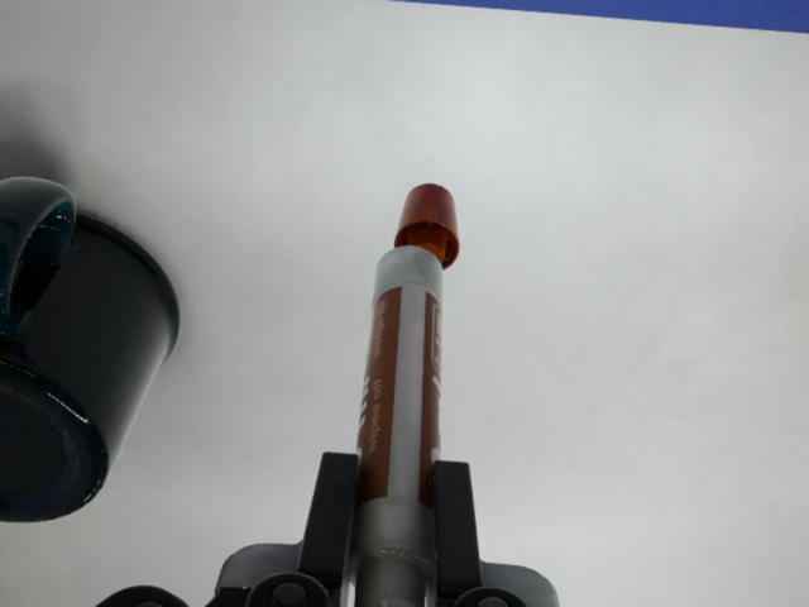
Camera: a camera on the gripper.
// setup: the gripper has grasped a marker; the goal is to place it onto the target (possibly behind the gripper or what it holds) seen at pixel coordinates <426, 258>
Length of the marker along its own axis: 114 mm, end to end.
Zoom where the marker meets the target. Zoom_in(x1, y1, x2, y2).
zoom_in(340, 190, 510, 360)
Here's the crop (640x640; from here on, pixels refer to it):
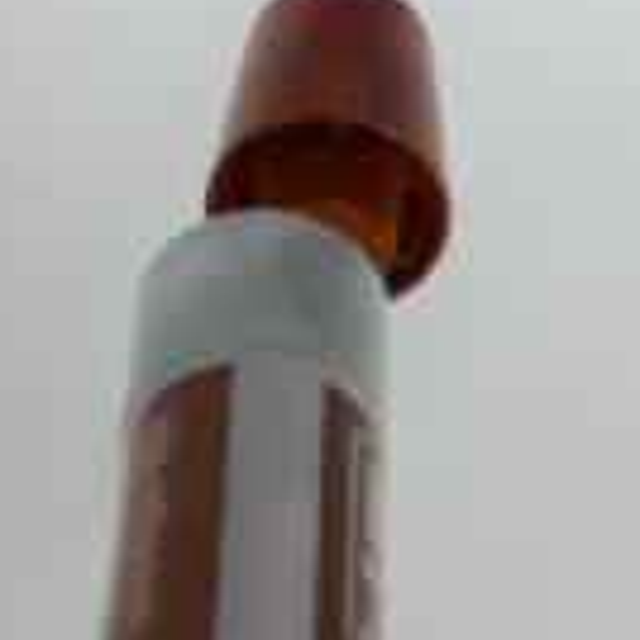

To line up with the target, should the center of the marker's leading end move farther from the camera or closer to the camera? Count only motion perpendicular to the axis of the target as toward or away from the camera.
Farther

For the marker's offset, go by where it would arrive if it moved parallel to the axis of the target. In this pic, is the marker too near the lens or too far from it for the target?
Too near

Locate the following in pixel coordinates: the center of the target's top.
[324, 256]

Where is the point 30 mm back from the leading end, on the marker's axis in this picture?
[244, 594]

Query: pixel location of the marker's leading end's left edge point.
[134, 305]

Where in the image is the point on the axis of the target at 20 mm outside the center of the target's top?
[315, 422]

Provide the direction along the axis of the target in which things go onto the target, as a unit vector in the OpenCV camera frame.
[0.05, -0.60, 0.80]

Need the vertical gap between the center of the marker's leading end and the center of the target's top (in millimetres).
12 mm

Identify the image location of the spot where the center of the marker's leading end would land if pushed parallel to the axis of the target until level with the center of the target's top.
[270, 214]
